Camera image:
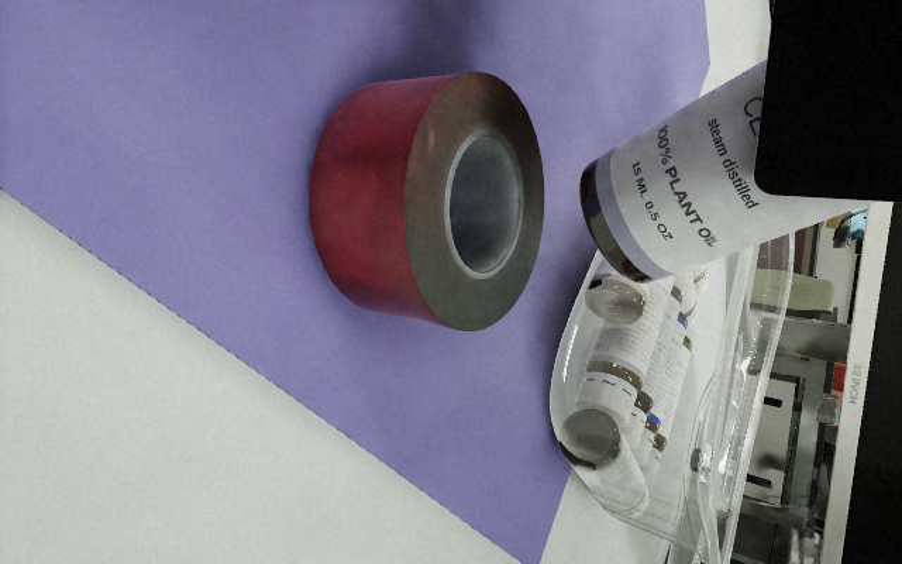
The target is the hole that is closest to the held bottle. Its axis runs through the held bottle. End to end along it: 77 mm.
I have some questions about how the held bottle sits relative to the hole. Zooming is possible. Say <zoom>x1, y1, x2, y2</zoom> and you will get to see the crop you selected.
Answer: <zoom>300, 0, 790, 490</zoom>
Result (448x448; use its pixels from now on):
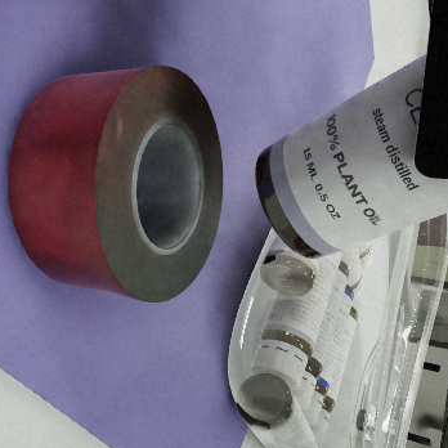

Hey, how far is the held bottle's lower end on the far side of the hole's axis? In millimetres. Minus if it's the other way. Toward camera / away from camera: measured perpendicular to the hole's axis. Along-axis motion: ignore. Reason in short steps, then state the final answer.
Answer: Leading end at (289, 204), hole at (171, 187)
Gap along the axis ≈ 26.6 mm
Pushed straight in, it lands at (171, 197)
Its miss has a component of 1.2 px further from the camera
Scale that way ≈ 2.39 px/mm
Offset = 1.2 / 2.39 = 0.5 mm
Answer: 0.5

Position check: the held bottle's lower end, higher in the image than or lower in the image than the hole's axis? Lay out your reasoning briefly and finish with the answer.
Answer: Leading end at (289, 204), hole at (171, 187)
Gap along the axis ≈ 26.6 mm
Pushed straight in, it lands at (171, 197)
Its miss has a component of 10.3 px toward the bottom of the picture
Scale that way ≈ 4.55 px/mm
Offset = 10.3 / 4.55 = 2.3 mm
Answer: Lower

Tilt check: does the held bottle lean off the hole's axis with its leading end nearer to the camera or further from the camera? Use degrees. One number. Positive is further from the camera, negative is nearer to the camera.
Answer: 10

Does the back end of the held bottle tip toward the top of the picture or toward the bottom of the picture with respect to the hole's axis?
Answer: Up

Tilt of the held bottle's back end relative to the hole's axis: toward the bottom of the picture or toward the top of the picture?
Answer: Up
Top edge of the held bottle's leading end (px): (270, 149)
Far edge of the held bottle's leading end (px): (316, 201)
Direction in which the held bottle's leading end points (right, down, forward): [-0.65, 0.33, 0.69]
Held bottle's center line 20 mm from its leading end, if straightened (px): (406, 210)
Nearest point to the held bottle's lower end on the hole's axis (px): (289, 192)
